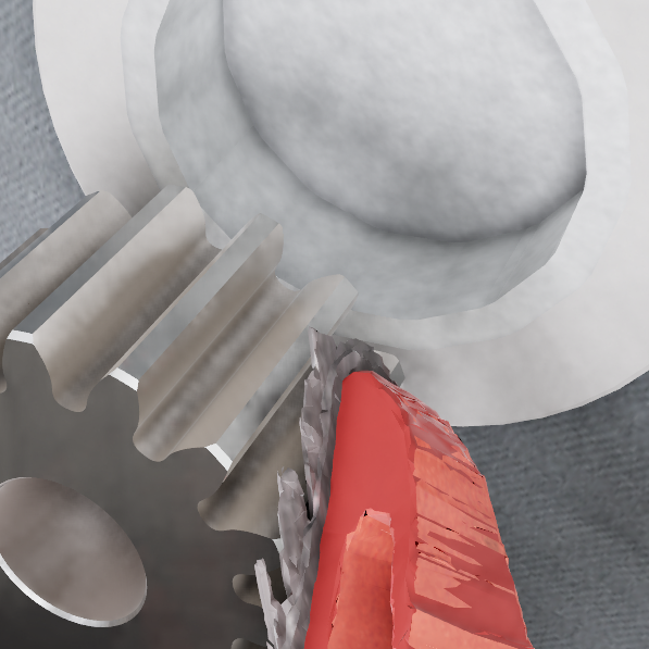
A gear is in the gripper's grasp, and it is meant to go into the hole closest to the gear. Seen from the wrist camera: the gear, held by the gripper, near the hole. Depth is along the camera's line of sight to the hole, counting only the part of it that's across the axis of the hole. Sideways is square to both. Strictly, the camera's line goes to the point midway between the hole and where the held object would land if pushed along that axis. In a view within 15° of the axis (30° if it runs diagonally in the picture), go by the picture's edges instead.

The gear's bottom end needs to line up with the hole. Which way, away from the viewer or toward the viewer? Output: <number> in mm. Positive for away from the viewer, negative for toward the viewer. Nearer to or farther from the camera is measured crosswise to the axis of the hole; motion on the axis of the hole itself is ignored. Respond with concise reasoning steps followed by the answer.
Leading end at (202, 386), hole at (355, 129)
Gap along the axis ≈ 22.0 mm
Pushed straight in, it lands at (299, 259)
Its miss has a component of 136.7 px away from the viewer
Scale that way ≈ 7.73 px/mm
Offset = 136.7 / 7.73 = 17.7 mm
Answer: -17.7
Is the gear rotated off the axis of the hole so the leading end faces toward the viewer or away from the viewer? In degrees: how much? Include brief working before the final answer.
If it were straight, the gear would be seen about 50° from end-on
It's seen about 44° from end-on
Its rear end leans 50 - 44 = 6° toward the viewer, so its leading end points away from the viewer
Answer: 6° away
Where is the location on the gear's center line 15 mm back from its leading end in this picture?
(126, 478)
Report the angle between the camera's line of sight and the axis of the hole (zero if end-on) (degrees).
37
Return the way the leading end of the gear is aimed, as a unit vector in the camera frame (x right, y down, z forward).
[0.45, -0.55, 0.70]
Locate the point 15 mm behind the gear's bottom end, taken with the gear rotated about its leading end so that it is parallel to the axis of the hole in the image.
(123, 489)
